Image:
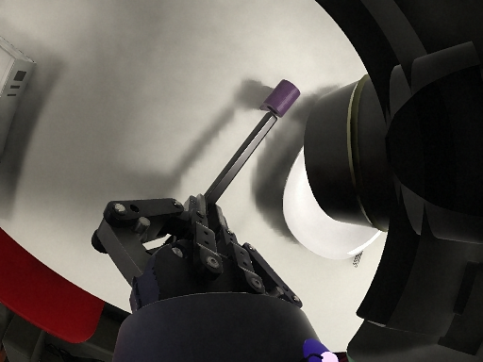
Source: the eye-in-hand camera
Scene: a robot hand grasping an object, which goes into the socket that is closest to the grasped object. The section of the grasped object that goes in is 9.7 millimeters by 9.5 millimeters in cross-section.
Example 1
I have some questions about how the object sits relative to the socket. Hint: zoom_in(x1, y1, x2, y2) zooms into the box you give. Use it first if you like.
zoom_in(210, 80, 310, 180)
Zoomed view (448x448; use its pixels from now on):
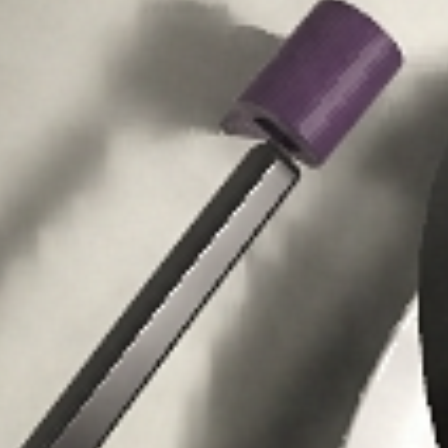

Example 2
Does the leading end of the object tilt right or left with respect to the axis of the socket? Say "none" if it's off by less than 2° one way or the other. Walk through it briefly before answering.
Leading end at [283, 153]
50 mm back along its center line: [128, 353]
If it were straight, that would be at [125, 350]
The difference has a component of 4.6 px right
At about 5.16 px/mm, that's 4.6 / 5.16 = 0.9 mm
Its back end leans asin(0.9 / 50) = 1° that way, so its leading end points left
So: none

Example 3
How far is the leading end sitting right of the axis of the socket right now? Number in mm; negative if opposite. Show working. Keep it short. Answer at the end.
Leading end at [283, 153], socket at [277, 134]
Gap along the axis ≈ 4.1 mm
Pushed straight in, it lands at [296, 137]
Its miss has a component of 16.6 px right
Scale that way ≈ 4.98 px/mm
Offset = 16.6 / 4.98 = 3.3 mm
So: +3.3

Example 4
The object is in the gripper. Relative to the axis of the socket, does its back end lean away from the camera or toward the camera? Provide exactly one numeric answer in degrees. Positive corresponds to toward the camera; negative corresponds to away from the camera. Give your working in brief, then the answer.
If it were straight, the object would be seen about 78° from end-on
It's seen about 74° from end-on
Its back end leans 78 - 74 = 4° toward the camera, so its leading end points away from the camera
So: +4

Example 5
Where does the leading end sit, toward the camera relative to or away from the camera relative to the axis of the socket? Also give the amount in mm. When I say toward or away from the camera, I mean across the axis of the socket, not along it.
Can't tell exactly from this view: somewhere between 18.0 mm toward and 1.0 mm toward. I'd look again from closer, or from another side.

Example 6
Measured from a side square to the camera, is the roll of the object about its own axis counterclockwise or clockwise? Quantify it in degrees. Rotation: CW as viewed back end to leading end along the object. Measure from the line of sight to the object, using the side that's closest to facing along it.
Unclear from this view: somewhere between 50° clockwise and 9° clockwise. I'd look again from closer, or from another side.

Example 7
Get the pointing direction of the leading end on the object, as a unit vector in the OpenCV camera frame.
[0.61, -0.79, -0.06]

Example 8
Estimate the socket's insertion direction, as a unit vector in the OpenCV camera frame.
[0.62, -0.78, -0.12]

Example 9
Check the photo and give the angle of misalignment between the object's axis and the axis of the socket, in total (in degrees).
4
